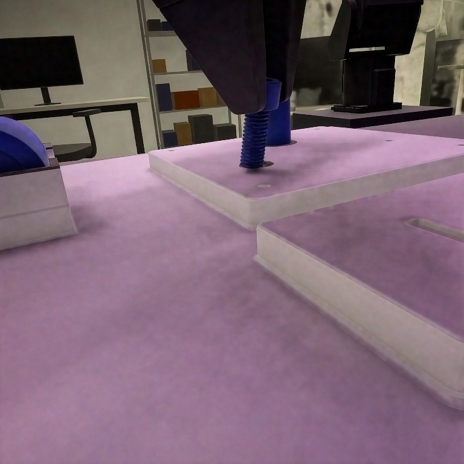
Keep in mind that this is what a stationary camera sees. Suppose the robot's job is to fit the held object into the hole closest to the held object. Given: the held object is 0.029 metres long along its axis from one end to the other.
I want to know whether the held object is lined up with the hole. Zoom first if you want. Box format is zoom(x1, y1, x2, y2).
zoom(190, 100, 310, 220)
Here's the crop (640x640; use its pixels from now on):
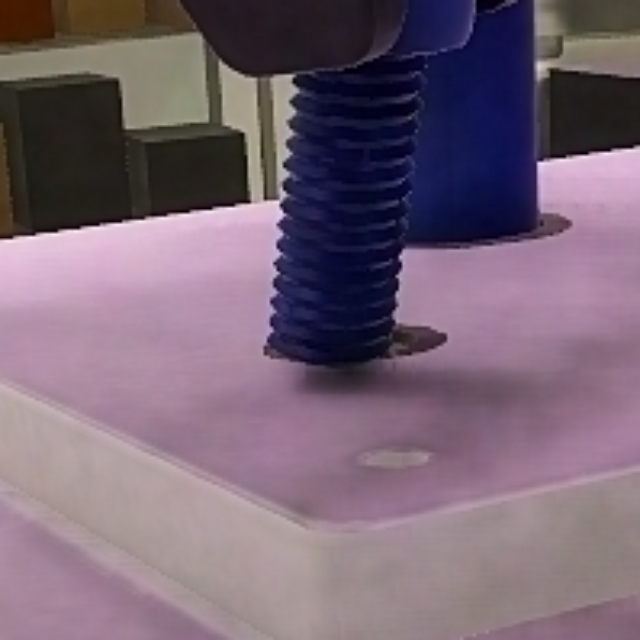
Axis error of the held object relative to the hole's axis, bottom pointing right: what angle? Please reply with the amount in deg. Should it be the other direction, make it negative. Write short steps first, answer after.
Bottom at [329, 347]
10 mm back along its center line: [346, 198]
If it were straight, that would be at [320, 192]
The difference has a component of 25.8 px right
At about 15.65 px/mm, that's 25.8 / 15.65 = 1.6 mm
Its back end leans asin(1.6 / 10) = 9° that way, so its bottom points left
Answer: -9
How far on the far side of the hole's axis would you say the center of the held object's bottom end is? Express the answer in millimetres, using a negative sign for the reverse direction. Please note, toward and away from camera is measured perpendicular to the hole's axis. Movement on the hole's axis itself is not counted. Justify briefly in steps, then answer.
Bottom at [329, 347], hole at [355, 342]
Gap along the axis ≈ 1.8 mm
Pushed straight in, it lands at [330, 374]
Its miss has a component of 30.3 px to the near side
Scale that way ≈ 3.09 px/mm
Offset = 30.3 / 3.09 = 9.8 mm
Answer: -9.8
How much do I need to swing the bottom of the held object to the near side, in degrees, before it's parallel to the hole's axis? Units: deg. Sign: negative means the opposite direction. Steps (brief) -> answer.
If it were straight, the held object would be seen about 78° from end-on
It's seen about 70° from end-on
Its back end leans 78 - 70 = 8° to the near side, so its bottom points to the far side
Answer: +8
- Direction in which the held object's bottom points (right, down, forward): [-0.09, 0.86, 0.51]
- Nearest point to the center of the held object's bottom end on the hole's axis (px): [353, 316]
